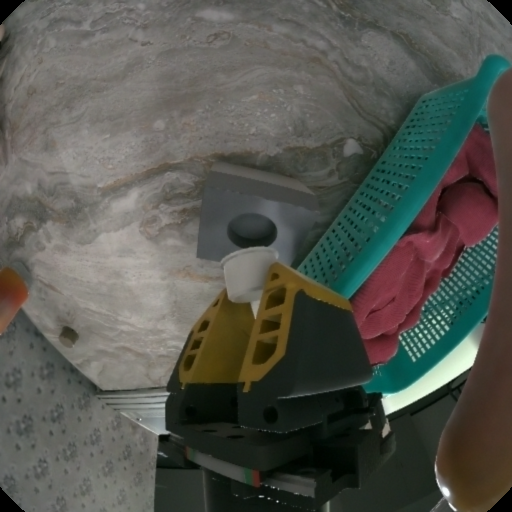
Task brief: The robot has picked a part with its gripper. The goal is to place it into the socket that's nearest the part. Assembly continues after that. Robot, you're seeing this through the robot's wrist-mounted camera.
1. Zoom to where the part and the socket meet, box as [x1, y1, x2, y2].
[130, 110, 330, 310]
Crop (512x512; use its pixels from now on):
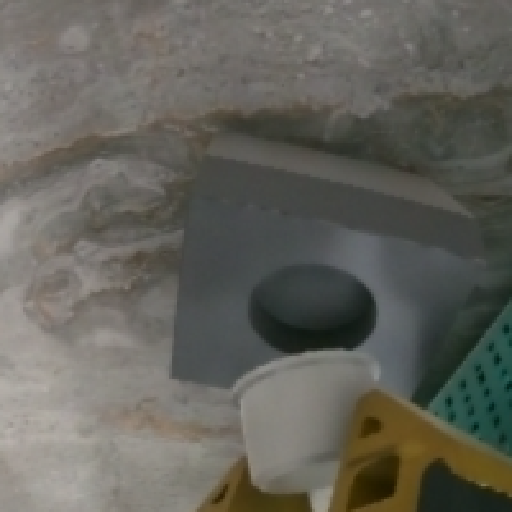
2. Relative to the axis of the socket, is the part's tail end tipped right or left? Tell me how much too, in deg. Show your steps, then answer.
Leading end at (305, 383)
20 mm back along its center line: (324, 472)
If it were straight, that would be at (299, 461)
The difference has a component of 26.1 px right
At about 4.97 px/mm, that's 26.1 / 4.97 = 5.3 mm
Its tail end leans asin(5.3 / 20) = 15° that way, so its leading end points left
So: 15 deg right
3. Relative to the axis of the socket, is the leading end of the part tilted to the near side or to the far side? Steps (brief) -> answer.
If it were straight, the part would be seen about 50° from end-on
It's seen about 69° from end-on
Its tail end leans 69 - 50 = 19° to the far side, so its leading end points to the near side
So: near side
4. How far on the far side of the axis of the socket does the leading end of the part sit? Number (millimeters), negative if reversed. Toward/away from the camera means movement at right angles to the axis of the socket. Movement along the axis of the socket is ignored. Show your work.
Leading end at (305, 383), socket at (312, 314)
Gap along the axis ≈ 39.0 mm
Pushed straight in, it lands at (314, 268)
Its miss has a component of 45.9 px to the near side
Scale that way ≈ 2.77 px/mm
Offset = 45.9 / 2.77 = 16.6 mm
So: -16.6
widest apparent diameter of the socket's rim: 130 px
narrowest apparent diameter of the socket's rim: 94 px
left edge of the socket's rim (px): (247, 310)
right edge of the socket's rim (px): (377, 319)
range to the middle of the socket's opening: 17.0 cm
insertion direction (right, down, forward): [0.04, -0.75, 0.66]
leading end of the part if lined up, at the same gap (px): (304, 428)
